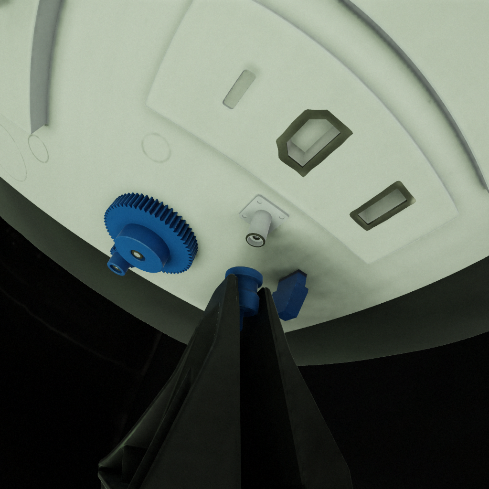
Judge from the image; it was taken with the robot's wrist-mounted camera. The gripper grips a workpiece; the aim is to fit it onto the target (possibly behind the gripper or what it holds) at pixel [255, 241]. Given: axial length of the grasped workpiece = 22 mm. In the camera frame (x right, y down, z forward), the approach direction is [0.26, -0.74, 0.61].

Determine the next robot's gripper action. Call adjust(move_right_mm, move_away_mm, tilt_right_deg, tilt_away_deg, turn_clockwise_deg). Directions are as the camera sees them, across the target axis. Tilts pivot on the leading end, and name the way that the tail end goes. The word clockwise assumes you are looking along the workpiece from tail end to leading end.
adjust(0.0, -3.8, -9, -5, 0)
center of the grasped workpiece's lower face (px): (244, 274)
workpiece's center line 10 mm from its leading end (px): (241, 298)
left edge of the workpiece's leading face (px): (225, 271)
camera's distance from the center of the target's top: 10.3 cm
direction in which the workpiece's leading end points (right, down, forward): [0.13, -0.83, 0.55]
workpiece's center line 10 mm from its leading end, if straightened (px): (237, 296)
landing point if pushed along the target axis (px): (253, 246)
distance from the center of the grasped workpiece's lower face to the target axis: 4 mm
